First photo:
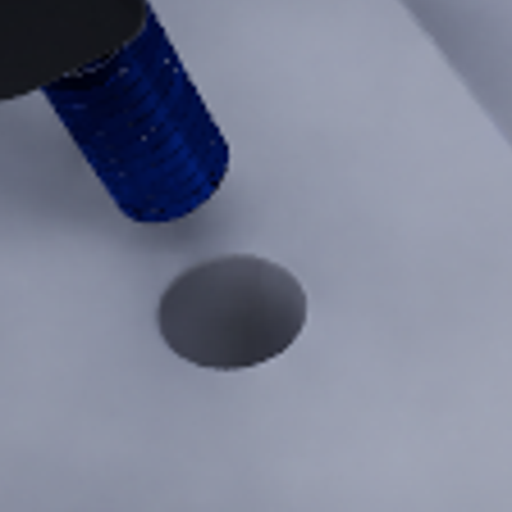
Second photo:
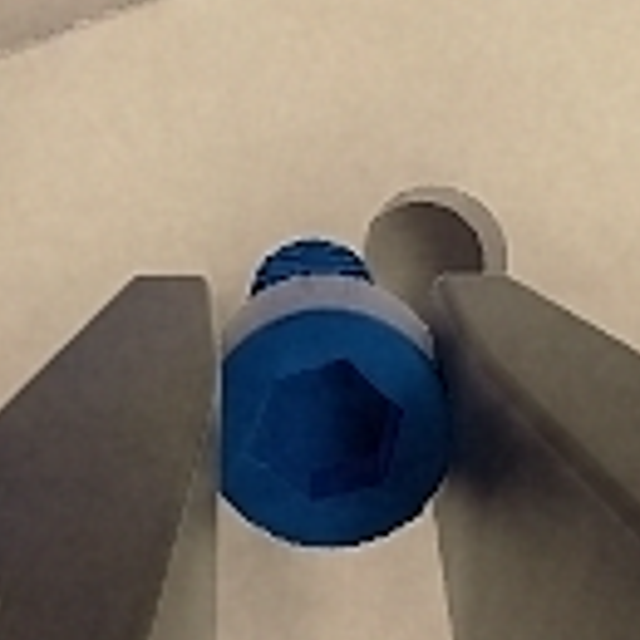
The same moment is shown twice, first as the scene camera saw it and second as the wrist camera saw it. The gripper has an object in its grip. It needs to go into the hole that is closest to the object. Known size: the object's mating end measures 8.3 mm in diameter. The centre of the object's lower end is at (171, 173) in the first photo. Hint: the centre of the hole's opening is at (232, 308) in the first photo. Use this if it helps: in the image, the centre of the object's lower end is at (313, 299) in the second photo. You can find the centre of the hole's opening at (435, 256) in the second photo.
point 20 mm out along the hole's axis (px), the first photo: (197, 79)
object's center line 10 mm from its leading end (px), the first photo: (109, 69)
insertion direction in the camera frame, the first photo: [0.01, 0.63, 0.78]
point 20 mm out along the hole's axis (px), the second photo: (460, 243)
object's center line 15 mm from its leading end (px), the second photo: (321, 362)
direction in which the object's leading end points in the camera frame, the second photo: [0.09, -0.11, 0.99]
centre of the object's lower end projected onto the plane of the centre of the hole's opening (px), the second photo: (312, 300)
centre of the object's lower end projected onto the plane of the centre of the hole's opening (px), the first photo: (179, 219)

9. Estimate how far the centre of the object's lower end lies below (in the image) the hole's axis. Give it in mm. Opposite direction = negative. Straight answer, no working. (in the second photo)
+3

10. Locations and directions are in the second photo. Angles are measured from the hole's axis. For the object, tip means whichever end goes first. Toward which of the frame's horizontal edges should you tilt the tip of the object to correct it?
Toward the bottom edge

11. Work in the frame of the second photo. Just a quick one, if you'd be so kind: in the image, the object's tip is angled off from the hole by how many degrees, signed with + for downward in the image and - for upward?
-14.7°

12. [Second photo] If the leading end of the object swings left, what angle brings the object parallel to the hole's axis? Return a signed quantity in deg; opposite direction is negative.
-1.0

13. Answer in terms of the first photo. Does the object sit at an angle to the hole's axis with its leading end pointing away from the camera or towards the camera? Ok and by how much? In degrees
0.1° away
